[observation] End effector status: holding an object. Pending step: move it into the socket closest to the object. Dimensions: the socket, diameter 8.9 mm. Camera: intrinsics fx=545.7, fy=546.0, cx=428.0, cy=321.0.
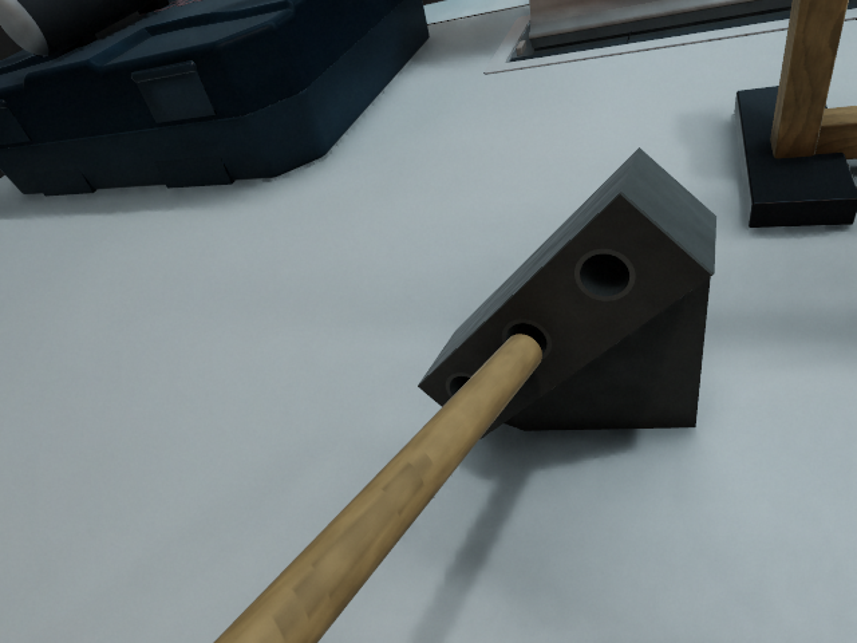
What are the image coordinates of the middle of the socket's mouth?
(526, 340)
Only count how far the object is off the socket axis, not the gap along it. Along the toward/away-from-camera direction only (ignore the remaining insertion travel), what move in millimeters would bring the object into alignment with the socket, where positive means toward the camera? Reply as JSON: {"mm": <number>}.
{"mm": -1.6}
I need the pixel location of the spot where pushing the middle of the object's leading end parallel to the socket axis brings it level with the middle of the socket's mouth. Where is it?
(531, 336)
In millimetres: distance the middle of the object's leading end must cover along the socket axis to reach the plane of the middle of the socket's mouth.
4.8 mm
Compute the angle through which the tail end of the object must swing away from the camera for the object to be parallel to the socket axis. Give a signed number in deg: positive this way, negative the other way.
6
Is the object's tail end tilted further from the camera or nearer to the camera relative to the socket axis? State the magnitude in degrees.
6° nearer
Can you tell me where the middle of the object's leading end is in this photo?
(525, 349)
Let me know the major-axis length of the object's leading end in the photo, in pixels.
40
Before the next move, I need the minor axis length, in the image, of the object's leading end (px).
32
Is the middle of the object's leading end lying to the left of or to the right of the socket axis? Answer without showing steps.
Right
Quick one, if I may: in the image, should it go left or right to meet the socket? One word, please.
left
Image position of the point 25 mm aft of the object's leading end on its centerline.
(470, 411)
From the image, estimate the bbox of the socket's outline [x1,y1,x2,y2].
[506, 323, 546, 358]
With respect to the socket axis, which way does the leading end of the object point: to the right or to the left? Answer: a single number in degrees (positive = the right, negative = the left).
9
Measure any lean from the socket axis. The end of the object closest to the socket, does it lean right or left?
It leans right.
